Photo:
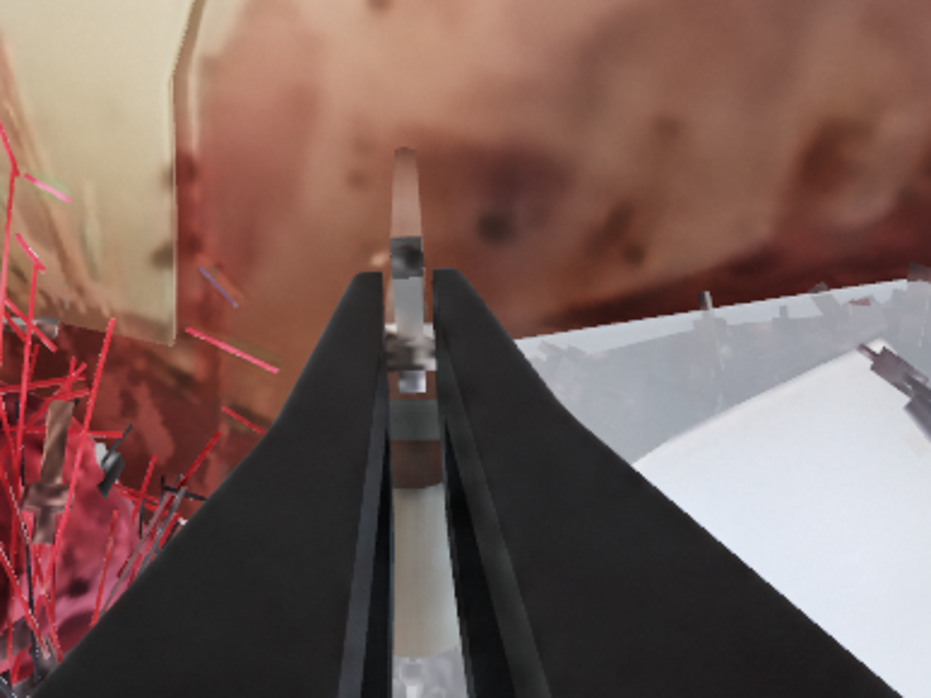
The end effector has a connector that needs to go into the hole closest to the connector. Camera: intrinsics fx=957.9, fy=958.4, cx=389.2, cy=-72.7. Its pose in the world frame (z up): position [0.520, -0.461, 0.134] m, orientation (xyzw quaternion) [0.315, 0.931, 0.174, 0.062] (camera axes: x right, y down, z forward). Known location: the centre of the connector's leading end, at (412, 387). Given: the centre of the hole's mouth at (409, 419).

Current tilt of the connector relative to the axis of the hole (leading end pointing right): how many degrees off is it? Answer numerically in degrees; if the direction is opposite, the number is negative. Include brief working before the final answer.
Leading end at (412, 387)
10 mm back along its center line: (409, 318)
If it were straight, that would be at (409, 319)
The difference has a component of 0.6 px left
At about 9.0 px/mm, that's 0.6 / 9.0 = 0.1 mm
Its back end leans asin(0.1 / 10) = 1° that way, so its leading end points right
Answer: +1

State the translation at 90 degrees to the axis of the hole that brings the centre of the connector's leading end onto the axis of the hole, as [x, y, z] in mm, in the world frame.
[0.4, -0.3, 2.3]

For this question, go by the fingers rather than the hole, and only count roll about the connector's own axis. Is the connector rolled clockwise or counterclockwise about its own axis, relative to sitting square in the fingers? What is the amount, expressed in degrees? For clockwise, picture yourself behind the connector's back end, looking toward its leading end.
clockwise, 1°

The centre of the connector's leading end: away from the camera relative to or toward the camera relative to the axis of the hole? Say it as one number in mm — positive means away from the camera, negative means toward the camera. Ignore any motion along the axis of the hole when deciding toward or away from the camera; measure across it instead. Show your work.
Leading end at (412, 387), hole at (409, 419)
Gap along the axis ≈ 2.2 mm
Pushed straight in, it lands at (412, 402)
Its miss has a component of 16.8 px away from the camera
Scale that way ≈ 7.28 px/mm
Offset = 16.8 / 7.28 = 2.3 mm
Answer: +2.3

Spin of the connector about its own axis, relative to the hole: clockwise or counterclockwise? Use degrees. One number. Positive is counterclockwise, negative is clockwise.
+1

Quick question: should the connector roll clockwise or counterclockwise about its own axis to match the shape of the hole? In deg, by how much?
clockwise, 1°

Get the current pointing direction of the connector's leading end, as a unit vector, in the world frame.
[0.57, 0.82, 0.03]

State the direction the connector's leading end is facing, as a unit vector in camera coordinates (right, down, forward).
[0.04, 0.94, 0.34]
